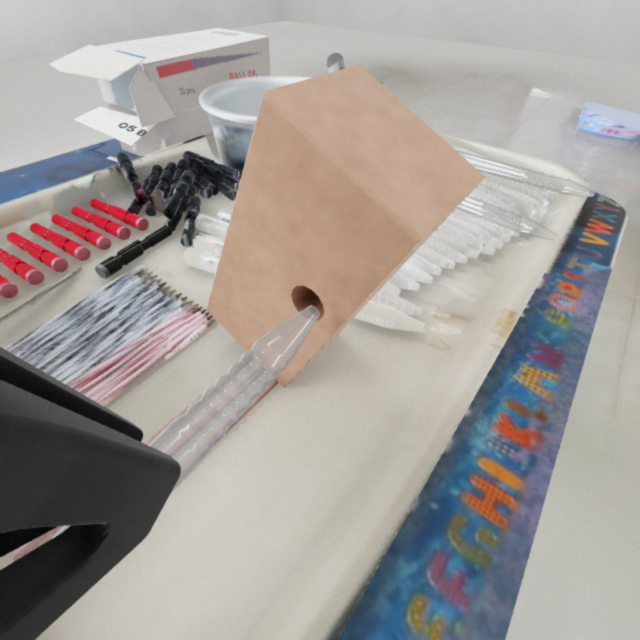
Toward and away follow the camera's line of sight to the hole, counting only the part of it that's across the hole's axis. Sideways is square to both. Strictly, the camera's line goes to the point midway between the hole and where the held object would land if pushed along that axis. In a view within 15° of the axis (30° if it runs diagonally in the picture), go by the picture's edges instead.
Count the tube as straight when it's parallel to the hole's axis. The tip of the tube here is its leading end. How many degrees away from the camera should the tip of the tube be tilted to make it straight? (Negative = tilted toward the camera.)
4°
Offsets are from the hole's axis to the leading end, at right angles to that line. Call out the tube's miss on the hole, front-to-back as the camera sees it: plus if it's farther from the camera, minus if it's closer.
-7 mm
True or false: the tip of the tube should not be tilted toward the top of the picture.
True
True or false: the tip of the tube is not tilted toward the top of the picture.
False
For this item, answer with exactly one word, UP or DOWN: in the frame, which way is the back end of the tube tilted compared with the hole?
DOWN
